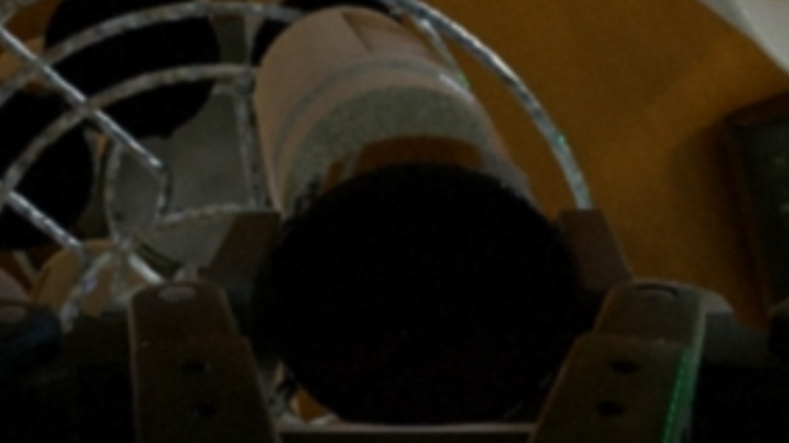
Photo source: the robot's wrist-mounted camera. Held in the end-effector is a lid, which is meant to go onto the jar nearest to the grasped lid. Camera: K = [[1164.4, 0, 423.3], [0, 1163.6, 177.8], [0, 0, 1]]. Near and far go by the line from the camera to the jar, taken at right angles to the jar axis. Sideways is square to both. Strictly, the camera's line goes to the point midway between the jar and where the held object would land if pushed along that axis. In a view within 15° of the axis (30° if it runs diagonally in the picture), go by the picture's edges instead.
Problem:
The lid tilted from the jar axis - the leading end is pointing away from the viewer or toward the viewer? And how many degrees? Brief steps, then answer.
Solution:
Leading end at [420, 272]
10 mm back along its center line: [421, 301]
If it were straight, that would be at [432, 295]
The difference has a component of 0.6 px away from the viewer
At about 6.24 px/mm, that's 0.6 / 6.24 = 0.1 mm
Its rear end leans asin(0.1 / 10) = 1° that way, so its leading end points toward the viewer
=> toward, 1 degree
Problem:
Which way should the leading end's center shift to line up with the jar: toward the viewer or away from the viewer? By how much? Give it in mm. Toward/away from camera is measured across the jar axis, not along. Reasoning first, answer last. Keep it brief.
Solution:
Leading end at [420, 272], jar at [389, 177]
Gap along the axis ≈ 30.2 mm
Pushed straight on, it lands at [391, 214]
Its miss has a component of 33.3 px away from the viewer
Scale that way ≈ 5.29 px/mm
Offset = 33.3 / 5.29 = 6.3 mm
=> toward, 6.3 mm
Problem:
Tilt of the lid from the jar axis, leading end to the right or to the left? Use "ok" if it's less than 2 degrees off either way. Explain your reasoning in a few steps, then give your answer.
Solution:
Leading end at [420, 272]
10 mm back along its center line: [421, 301]
If it were straight, that would be at [432, 295]
The difference has a component of 12.3 px to the left
At about 6.8 px/mm, that's 12.3 / 6.8 = 1.8 mm
Its rear end leans asin(1.8 / 10) = 10° that way, so its leading end points to the right
=> right
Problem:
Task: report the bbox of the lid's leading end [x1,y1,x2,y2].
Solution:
[274, 134, 565, 398]
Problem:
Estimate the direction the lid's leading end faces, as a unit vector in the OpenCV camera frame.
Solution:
[-0.02, -0.35, 0.93]
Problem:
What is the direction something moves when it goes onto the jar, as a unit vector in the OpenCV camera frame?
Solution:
[-0.18, -0.27, 0.95]
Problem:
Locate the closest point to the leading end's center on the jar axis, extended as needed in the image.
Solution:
[418, 230]
